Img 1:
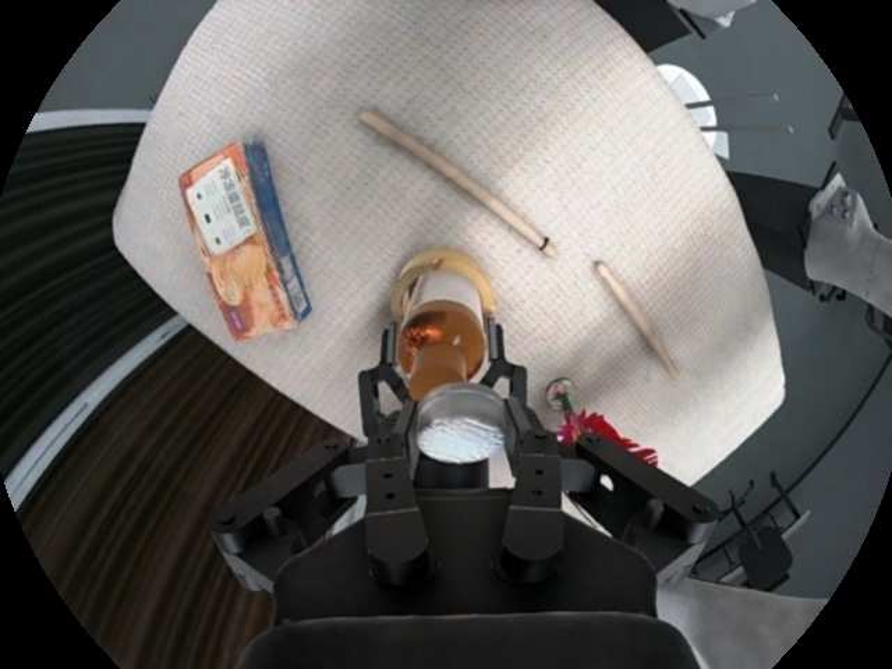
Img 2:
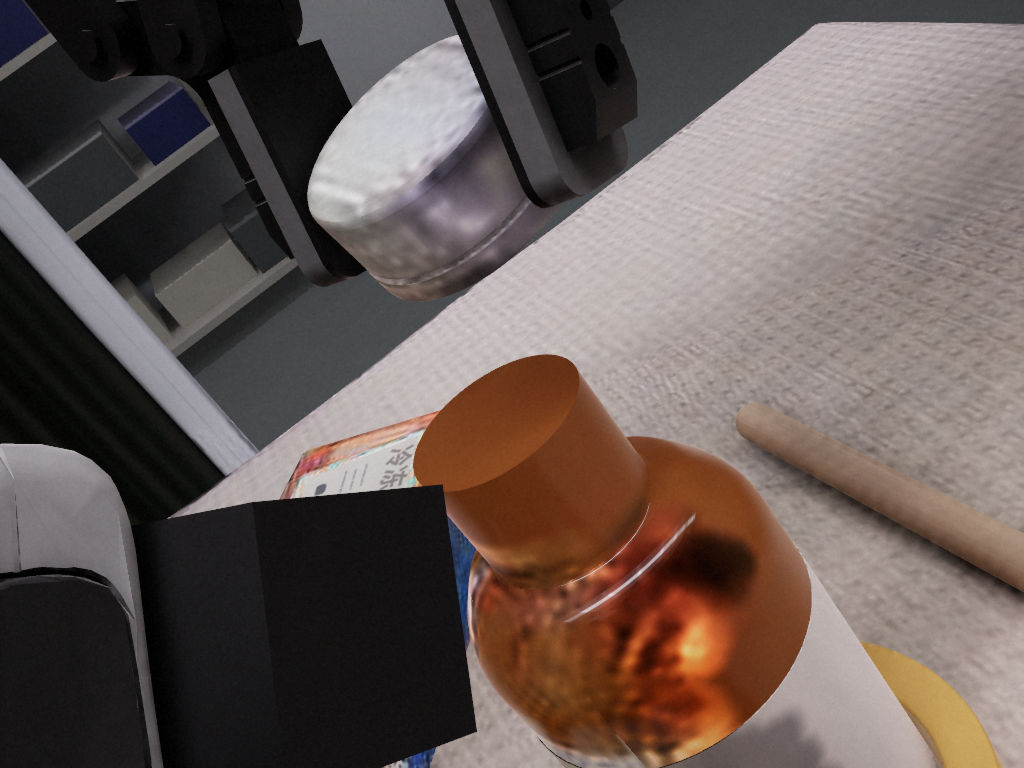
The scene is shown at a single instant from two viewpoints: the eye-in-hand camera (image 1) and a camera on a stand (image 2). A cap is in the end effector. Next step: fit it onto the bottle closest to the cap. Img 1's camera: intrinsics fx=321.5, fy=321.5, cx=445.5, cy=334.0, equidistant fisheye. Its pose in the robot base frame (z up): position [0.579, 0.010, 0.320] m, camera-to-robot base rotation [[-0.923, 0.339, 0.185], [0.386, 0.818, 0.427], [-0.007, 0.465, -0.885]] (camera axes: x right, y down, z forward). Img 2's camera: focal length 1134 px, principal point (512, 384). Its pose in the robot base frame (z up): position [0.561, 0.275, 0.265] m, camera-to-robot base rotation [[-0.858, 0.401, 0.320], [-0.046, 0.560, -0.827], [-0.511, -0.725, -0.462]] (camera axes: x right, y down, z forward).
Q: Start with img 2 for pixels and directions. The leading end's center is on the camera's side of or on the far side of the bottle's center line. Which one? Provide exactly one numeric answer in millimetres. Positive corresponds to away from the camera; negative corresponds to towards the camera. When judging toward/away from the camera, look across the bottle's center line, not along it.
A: 1.3
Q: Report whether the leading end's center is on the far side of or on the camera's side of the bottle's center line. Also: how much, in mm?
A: 1.3 mm to the far side
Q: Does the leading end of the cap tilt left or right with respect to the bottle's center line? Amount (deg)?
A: 8° right
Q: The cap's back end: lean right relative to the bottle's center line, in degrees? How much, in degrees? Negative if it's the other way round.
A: -8
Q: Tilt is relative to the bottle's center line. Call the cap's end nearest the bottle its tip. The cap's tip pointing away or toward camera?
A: away
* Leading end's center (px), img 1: (461, 409)
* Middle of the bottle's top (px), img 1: (437, 389)
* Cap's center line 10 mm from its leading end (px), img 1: (461, 427)
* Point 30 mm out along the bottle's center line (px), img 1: (435, 424)
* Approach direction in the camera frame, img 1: [0.01, -0.46, 0.89]
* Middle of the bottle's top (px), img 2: (494, 419)
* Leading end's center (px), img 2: (477, 202)
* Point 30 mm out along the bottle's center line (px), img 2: (399, 289)
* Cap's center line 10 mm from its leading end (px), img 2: (439, 160)
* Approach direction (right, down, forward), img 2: [0.51, 0.72, 0.46]
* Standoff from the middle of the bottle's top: 34.0 mm
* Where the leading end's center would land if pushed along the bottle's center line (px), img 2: (579, 356)
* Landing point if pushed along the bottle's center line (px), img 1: (459, 370)
